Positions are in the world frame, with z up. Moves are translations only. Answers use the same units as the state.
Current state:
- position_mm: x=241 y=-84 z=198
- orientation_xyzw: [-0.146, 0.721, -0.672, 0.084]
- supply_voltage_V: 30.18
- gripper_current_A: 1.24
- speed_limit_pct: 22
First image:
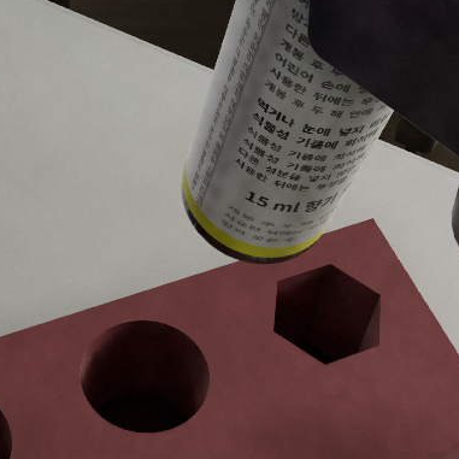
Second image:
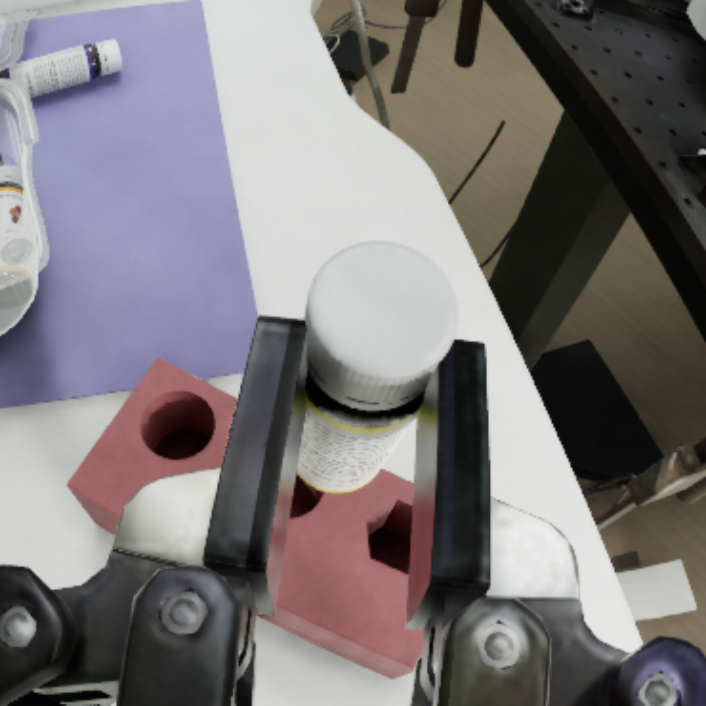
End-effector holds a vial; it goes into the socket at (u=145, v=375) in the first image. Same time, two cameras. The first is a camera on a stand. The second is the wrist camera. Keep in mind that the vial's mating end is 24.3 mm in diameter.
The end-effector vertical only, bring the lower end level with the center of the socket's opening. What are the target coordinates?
x=241 y=-84 z=146
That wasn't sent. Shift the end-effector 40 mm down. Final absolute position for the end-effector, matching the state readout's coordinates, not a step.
x=241 y=-84 z=158
